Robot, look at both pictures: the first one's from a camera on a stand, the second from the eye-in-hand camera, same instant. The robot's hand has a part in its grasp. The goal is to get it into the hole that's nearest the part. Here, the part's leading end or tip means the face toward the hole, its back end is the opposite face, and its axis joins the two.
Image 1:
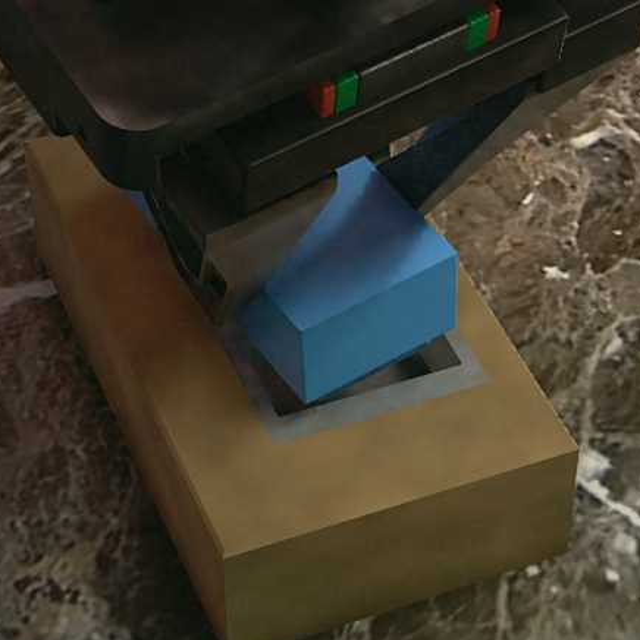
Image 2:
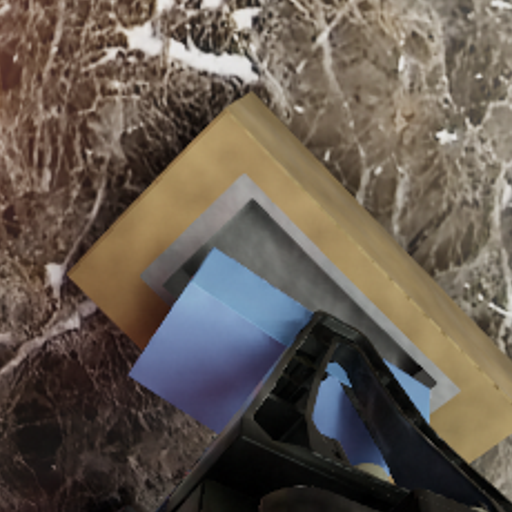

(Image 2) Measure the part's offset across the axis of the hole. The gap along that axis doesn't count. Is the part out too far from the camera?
Yes
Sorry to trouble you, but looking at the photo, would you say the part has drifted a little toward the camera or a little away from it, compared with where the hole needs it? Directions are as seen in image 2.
away
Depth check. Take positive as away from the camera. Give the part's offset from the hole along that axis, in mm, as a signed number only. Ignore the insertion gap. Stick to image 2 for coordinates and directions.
+4.4
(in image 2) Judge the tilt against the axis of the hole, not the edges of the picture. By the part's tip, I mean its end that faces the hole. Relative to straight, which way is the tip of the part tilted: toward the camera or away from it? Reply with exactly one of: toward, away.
toward
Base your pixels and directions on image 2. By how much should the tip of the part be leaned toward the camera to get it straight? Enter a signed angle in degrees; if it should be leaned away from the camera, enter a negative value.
-4°
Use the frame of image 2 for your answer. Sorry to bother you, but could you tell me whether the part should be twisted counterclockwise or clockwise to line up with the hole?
Clockwise
